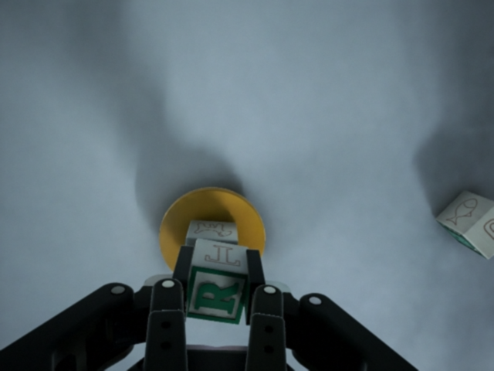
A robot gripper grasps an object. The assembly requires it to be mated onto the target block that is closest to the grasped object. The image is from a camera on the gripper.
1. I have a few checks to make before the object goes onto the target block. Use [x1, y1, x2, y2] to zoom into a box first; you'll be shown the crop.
[160, 210, 290, 340]
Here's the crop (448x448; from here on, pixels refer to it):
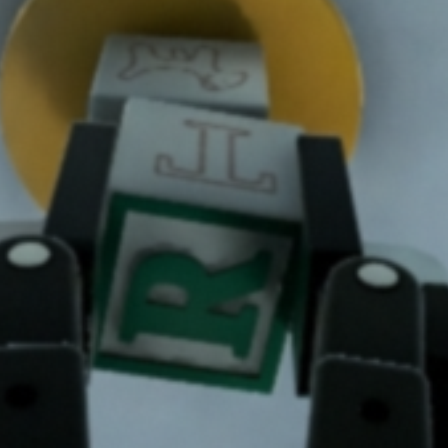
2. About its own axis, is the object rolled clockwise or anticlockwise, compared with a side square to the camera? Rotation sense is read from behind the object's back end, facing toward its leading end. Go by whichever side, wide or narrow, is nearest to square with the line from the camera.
Clockwise
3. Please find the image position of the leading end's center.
x=200, y=189
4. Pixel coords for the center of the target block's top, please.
x=174, y=184
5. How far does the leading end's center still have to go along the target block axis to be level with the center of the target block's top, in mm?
0.6 mm
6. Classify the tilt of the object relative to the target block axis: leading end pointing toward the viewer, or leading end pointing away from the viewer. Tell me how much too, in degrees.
Toward, 2°
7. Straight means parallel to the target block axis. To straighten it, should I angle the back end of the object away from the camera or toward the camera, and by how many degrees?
Toward the camera, 2 degrees
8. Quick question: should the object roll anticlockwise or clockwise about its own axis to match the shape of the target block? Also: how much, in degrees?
Anticlockwise, 7°
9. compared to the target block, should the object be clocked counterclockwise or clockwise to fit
counterclockwise
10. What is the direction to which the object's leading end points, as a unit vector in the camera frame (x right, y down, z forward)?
[-0.06, -0.28, 0.96]
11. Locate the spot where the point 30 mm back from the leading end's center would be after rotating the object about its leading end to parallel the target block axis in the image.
x=195, y=291
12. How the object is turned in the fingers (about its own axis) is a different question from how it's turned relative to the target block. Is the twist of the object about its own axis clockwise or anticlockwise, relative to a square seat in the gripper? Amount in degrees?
Clockwise, 7°
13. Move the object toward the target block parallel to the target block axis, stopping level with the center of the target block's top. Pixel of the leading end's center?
x=200, y=187
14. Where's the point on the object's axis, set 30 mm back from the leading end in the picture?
x=194, y=296
